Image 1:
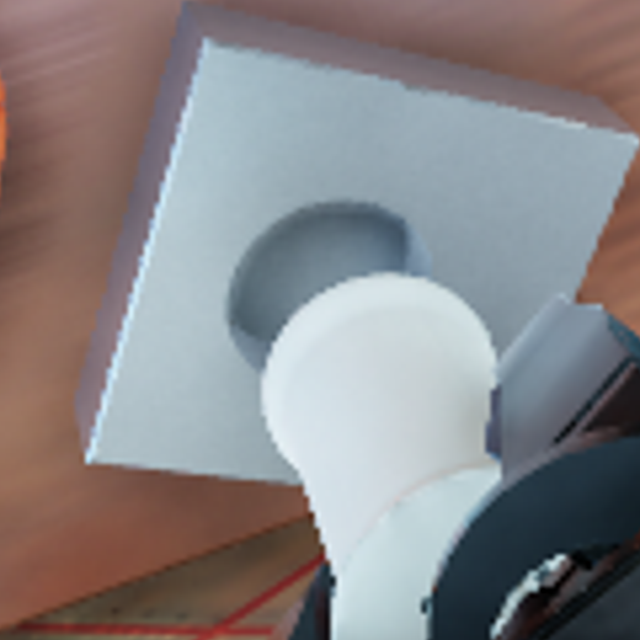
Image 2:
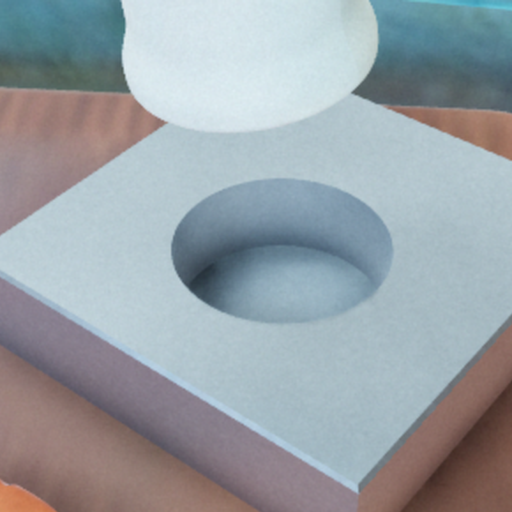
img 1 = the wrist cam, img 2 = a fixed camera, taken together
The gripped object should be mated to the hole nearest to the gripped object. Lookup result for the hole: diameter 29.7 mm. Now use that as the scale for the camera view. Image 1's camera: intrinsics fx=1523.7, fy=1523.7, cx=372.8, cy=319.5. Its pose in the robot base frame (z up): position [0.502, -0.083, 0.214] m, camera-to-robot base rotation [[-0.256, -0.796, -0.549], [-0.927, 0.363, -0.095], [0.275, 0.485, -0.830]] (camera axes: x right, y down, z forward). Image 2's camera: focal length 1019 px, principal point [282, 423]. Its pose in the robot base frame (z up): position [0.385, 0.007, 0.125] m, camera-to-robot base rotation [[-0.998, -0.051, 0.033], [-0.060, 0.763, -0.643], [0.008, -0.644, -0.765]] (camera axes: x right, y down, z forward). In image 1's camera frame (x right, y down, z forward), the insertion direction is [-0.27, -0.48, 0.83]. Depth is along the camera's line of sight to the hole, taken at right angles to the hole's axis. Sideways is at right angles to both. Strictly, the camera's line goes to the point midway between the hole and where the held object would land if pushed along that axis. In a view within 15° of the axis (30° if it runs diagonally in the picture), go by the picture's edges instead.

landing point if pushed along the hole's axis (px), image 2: [255, 246]
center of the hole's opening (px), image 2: [282, 246]
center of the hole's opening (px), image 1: [332, 298]

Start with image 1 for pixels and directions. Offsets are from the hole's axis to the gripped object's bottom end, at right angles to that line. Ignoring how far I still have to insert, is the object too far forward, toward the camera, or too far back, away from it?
It's too far forward.
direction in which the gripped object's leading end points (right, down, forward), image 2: [0.12, 0.62, 0.78]

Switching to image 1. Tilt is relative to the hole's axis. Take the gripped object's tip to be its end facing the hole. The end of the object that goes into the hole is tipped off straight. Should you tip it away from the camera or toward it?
toward
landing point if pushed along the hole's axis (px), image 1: [322, 277]
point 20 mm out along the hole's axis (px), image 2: [283, 115]
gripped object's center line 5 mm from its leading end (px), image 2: [245, 18]
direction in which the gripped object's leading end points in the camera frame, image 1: [-0.21, -0.40, 0.89]
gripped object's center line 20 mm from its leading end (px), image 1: [416, 459]
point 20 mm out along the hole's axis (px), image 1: [371, 372]
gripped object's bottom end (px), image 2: [252, 59]
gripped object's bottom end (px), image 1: [377, 381]
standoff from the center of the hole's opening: 27.3 mm
